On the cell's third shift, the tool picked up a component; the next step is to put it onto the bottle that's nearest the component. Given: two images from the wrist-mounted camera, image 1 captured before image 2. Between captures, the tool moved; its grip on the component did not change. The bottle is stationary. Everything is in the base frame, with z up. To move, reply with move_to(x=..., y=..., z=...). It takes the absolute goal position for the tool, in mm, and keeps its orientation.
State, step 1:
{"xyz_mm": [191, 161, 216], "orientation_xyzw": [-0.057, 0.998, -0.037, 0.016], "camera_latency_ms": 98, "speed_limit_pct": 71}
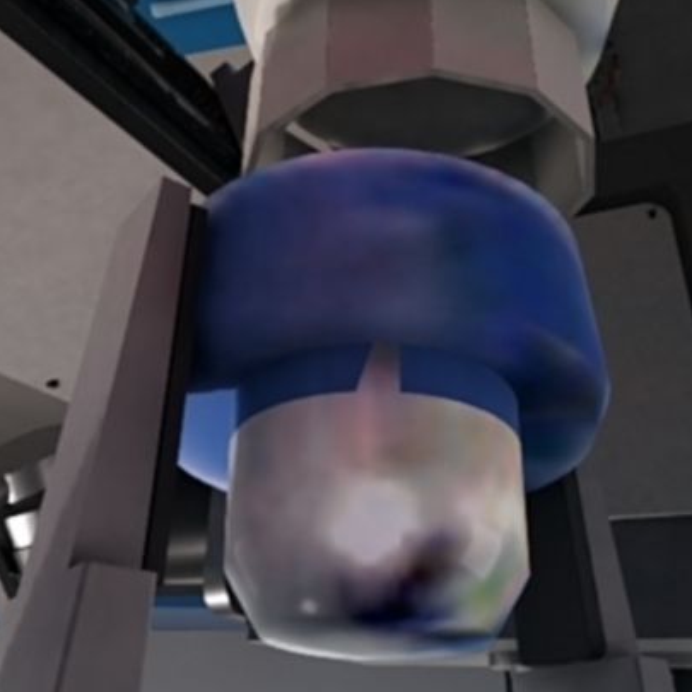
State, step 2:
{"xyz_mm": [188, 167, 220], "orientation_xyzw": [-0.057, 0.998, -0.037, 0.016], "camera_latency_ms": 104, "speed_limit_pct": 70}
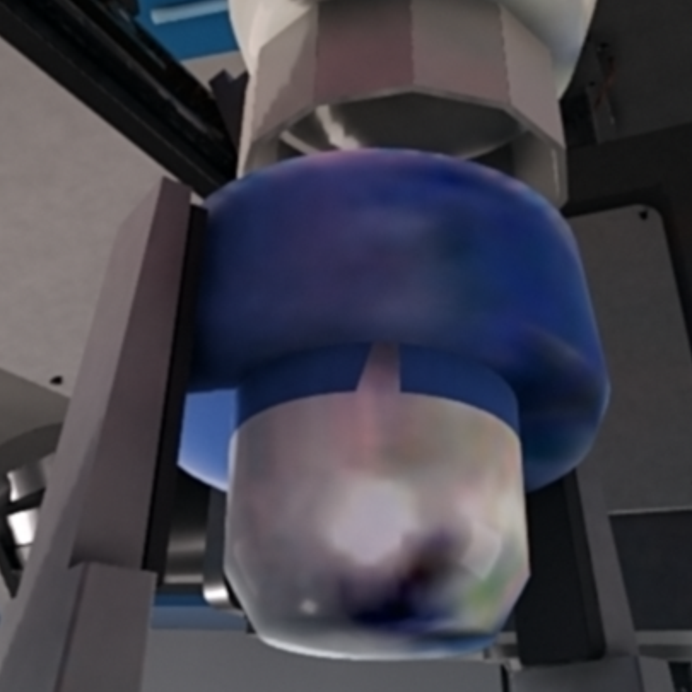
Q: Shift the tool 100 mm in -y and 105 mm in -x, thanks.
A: move_to(x=83, y=67, z=220)
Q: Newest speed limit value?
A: 70%
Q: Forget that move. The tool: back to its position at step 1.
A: move_to(x=191, y=161, z=216)
